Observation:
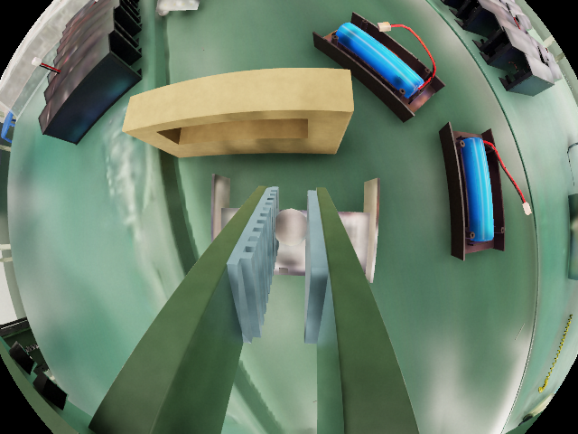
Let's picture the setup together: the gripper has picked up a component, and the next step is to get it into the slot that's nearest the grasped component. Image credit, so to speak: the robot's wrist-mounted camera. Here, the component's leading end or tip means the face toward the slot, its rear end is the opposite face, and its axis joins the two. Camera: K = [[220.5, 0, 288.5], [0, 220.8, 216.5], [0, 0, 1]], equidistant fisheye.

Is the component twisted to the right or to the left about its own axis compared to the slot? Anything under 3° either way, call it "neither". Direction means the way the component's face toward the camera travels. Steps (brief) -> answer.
Across its leading end, its midline runs from x=220, y=176 to x=372, y=180
Matched to the slot, that would run from x=221, y=176 to x=372, y=180
So it's rolled about 1° to the right
=> neither
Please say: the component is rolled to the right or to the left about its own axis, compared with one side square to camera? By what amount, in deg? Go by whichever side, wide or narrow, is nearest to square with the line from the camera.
Left, 3°
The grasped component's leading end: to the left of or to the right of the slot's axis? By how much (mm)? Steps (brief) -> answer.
Leading end at x=295, y=176, slot at x=230, y=131
Gap along the axis ≈ 20.8 mm
Pushed straight in, it lands at x=296, y=132
Its miss has a component of 66.9 px to the right
Scale that way ≈ 2.19 px/mm
Offset = 66.9 / 2.19 = 30.5 mm
=> Right, 30.5 mm
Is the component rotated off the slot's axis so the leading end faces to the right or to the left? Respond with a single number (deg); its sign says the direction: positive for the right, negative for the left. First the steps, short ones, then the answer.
Leading end at x=295, y=176
30 mm back along its center line: x=293, y=244
If it were straight, that would be at x=293, y=245
The difference has a component of 0.7 px to the right
At about 2.25 px/mm, that's 0.7 / 2.25 = 0.3 mm
Its rear end leans asin(0.3 / 30) = 1° that way, so its leading end points to the left
=> -1
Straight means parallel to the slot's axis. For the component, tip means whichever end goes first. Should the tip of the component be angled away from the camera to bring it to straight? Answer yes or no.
yes
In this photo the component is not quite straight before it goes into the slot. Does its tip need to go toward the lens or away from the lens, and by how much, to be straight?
Away from the lens, 4°
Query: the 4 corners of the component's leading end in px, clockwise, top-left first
x=212, y=173, x=380, y=178, x=366, y=182, x=228, y=178
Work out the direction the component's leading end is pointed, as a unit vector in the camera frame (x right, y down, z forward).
[0.03, -1.00, -0.07]
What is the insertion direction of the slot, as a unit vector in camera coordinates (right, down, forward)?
[0.03, -1.00, 0.01]
